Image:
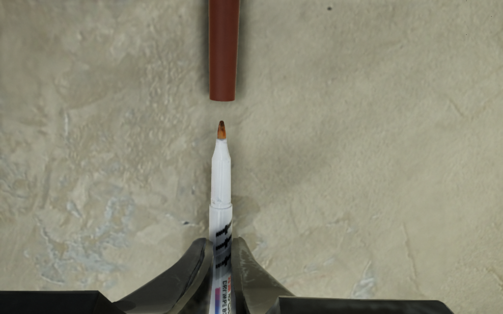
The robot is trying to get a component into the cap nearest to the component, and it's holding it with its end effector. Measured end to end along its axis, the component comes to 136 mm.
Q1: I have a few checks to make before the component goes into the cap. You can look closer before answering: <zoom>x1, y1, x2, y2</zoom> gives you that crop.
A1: <zoom>170, 70, 280, 180</zoom>
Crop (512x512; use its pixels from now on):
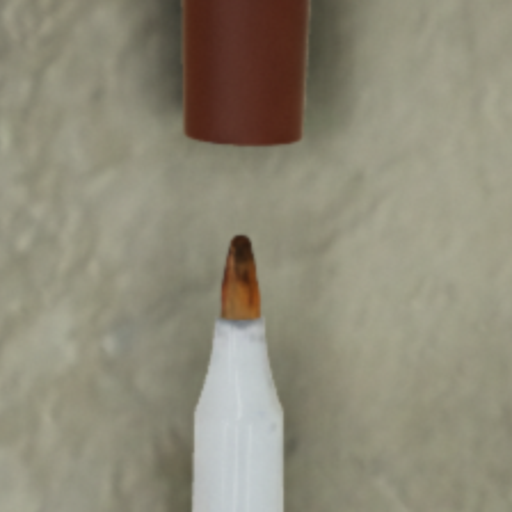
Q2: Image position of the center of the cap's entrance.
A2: (243, 136)
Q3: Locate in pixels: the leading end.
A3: (240, 235)
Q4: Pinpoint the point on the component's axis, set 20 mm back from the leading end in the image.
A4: (238, 456)
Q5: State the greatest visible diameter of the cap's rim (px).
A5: 103 px
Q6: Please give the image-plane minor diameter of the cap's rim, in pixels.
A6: 17 px
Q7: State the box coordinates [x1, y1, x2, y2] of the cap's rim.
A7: [191, 127, 294, 144]
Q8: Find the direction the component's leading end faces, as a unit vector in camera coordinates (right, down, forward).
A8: [0.03, -0.97, -0.22]
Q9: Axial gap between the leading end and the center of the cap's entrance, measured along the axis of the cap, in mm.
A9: 7.5 mm
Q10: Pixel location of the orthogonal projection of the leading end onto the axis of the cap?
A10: (241, 217)
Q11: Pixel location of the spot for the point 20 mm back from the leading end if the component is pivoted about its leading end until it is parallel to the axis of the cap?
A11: (236, 448)
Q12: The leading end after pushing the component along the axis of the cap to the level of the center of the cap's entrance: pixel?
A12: (242, 149)
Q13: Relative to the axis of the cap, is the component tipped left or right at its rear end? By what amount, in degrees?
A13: right, 1 degree
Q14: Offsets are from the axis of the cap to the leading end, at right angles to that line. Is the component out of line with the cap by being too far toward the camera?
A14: Yes
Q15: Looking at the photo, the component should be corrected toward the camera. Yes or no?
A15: No
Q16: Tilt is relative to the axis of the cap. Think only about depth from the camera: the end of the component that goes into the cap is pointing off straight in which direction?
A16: Away from the camera
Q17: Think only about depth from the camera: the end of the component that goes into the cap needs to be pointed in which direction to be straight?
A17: Toward the camera
